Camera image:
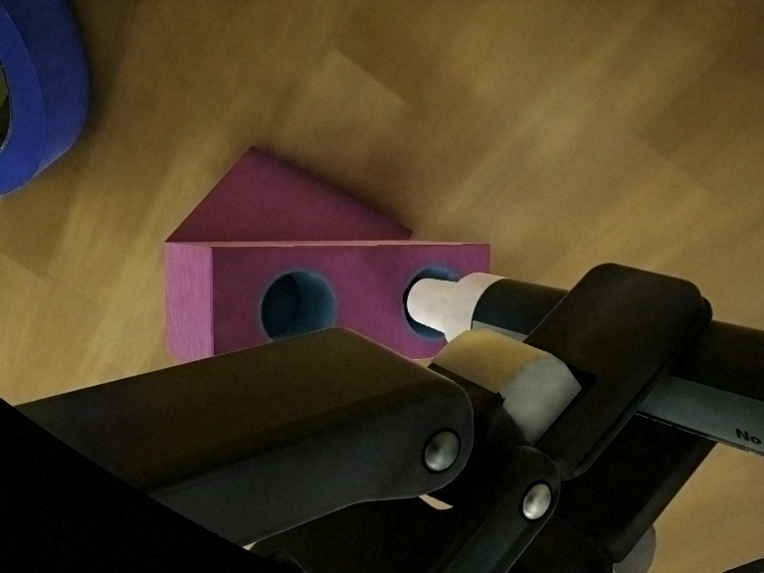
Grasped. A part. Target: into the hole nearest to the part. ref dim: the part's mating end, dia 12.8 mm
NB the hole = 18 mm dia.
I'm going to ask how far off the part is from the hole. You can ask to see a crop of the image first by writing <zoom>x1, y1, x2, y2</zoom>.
<zoom>260, 150, 590, 480</zoom>
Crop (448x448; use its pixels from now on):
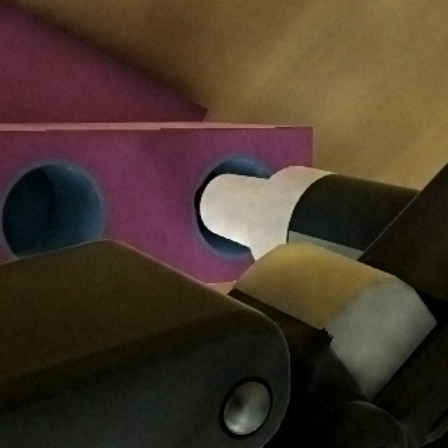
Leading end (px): (201, 197)
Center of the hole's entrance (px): (237, 207)
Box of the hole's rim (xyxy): [196, 159, 277, 254]
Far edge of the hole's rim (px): (276, 213)
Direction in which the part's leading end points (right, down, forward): [-0.60, -0.16, 0.79]
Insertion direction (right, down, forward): [-0.49, -0.08, 0.87]
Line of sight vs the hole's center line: 33.8 deg

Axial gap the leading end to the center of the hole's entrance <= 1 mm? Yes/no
No
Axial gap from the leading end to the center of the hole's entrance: 6.5 mm
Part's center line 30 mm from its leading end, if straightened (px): (305, 215)
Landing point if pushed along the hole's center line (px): (182, 194)

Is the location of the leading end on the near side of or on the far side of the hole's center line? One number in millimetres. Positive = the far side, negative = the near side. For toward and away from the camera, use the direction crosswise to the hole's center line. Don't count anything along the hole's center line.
-12.1

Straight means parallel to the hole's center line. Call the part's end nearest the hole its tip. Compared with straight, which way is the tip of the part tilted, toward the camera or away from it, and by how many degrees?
Toward the camera, 8.6°

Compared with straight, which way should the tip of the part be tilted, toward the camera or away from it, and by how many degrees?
Away from the camera, 8.6°

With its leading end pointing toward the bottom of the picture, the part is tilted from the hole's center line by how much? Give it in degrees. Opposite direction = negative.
-3.5

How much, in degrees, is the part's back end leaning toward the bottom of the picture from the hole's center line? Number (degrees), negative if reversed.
3.5
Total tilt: 9.3 deg
